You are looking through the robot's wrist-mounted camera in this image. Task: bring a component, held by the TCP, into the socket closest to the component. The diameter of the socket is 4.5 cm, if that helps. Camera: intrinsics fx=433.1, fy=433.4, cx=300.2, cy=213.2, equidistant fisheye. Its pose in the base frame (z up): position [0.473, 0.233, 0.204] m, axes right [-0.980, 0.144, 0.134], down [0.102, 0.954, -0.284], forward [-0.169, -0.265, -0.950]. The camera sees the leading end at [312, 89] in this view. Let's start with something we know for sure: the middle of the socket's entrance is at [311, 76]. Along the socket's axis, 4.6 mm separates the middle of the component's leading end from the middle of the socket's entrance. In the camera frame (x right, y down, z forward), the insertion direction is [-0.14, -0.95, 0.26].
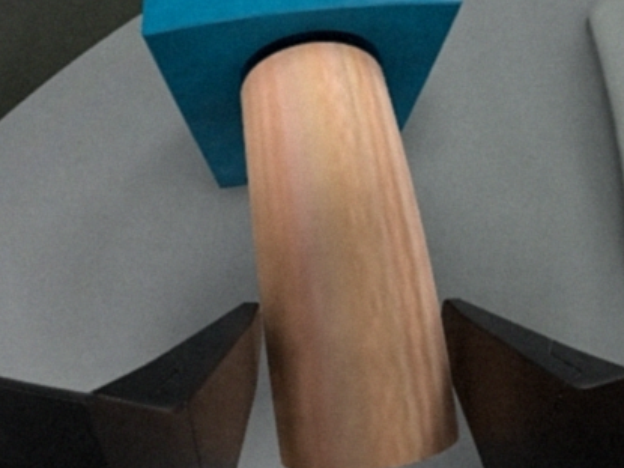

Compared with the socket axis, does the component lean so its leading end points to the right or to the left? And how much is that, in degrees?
0°
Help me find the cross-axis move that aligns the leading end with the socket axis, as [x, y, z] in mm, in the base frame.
[-0.3, 0.0, 0.3]
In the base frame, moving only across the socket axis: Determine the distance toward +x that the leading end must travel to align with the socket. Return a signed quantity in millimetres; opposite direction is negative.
-0.3
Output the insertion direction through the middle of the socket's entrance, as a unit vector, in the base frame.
[0.00, -1.00, 0.00]
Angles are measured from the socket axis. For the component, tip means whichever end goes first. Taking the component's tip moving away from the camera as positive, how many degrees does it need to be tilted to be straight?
-5°
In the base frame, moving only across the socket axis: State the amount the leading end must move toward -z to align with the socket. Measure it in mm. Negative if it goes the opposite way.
-0.3
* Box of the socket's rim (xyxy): [238, 30, 382, 112]
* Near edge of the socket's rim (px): [302, 32]
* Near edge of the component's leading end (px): [303, 43]
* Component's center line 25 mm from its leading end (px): [325, 161]
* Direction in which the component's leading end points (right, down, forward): [-0.13, -0.93, 0.34]
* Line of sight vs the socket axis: 57°
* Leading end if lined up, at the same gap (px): [313, 89]
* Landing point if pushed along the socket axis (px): [310, 77]
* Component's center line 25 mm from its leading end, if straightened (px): [326, 164]
